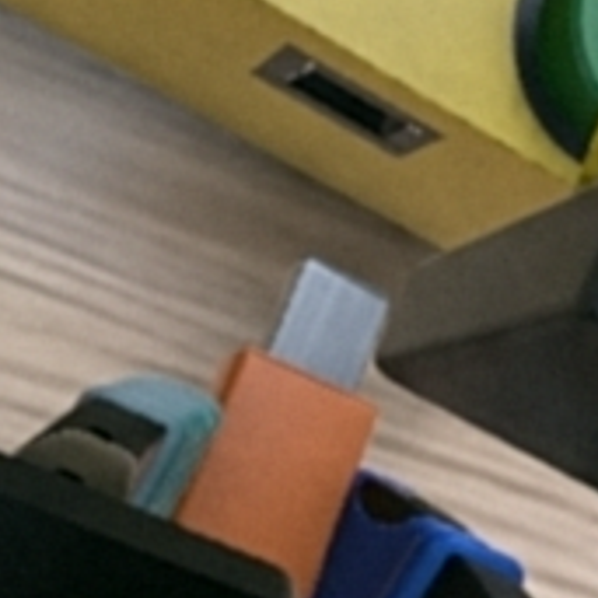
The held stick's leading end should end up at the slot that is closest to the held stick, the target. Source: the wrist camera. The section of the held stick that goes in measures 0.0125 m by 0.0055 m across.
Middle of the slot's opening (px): (346, 104)
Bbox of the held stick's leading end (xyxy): [294, 252, 394, 300]
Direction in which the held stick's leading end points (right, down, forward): [0.36, -0.92, 0.18]
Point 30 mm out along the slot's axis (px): (258, 310)
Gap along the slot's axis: 2.2 cm
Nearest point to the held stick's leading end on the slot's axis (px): (282, 253)
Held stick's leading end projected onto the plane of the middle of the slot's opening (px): (406, 126)
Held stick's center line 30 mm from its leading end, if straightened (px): (253, 494)
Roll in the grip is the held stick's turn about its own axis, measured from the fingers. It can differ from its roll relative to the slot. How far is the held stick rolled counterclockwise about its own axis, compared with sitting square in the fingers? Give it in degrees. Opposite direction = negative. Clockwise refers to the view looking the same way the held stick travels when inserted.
-1
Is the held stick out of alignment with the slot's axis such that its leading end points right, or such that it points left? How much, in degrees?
Left, 1°
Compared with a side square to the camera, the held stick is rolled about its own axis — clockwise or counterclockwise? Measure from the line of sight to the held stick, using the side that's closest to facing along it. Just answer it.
Clockwise
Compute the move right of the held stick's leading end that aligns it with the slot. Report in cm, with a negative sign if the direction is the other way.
-0.8
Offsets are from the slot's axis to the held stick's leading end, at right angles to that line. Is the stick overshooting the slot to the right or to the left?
right
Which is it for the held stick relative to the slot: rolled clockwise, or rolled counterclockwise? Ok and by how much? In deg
Counterclockwise, 3°
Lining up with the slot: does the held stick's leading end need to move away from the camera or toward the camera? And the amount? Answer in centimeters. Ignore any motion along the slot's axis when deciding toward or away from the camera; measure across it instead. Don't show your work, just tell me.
Away, 0.1 cm
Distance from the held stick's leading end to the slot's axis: 0.8 cm
